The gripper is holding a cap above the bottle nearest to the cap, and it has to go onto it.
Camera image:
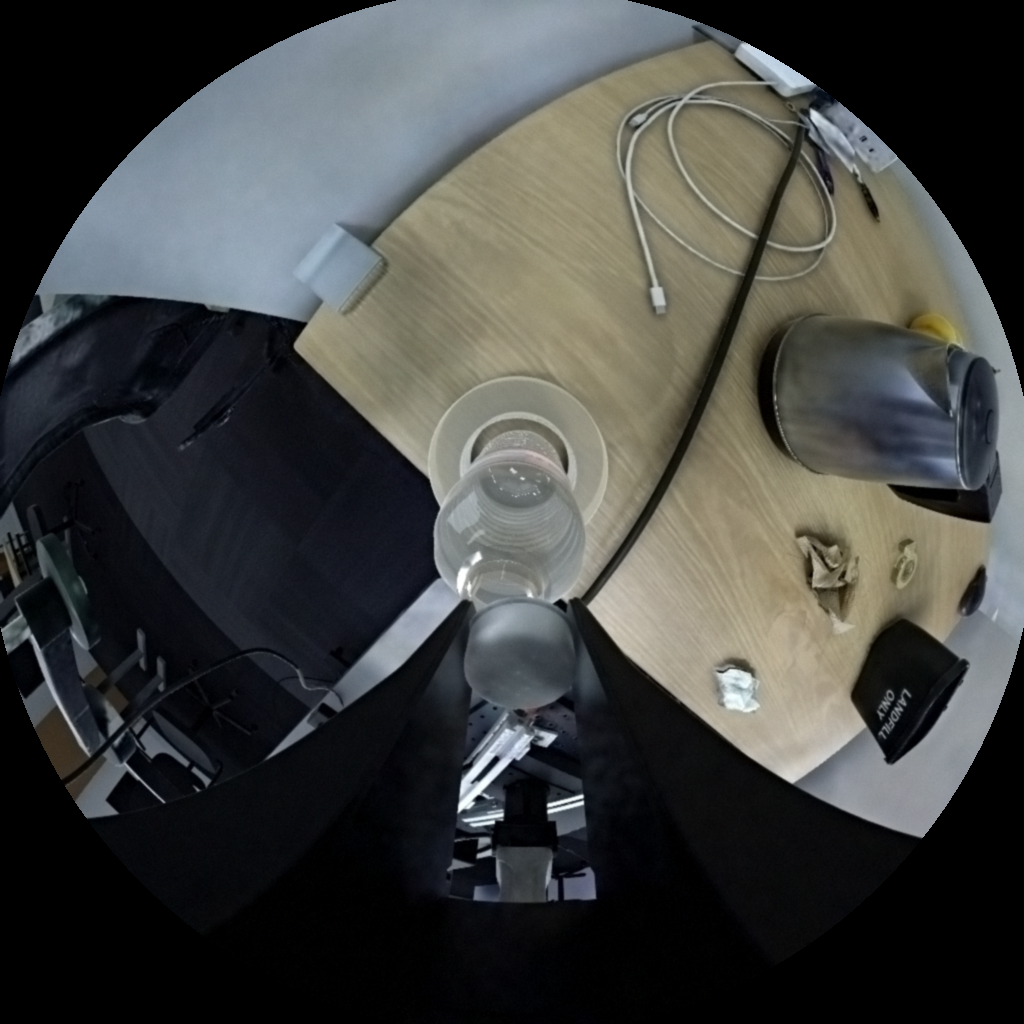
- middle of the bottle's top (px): (501, 609)
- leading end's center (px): (521, 642)
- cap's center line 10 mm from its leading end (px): (520, 668)
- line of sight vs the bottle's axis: 35°
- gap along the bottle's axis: 14.8 mm
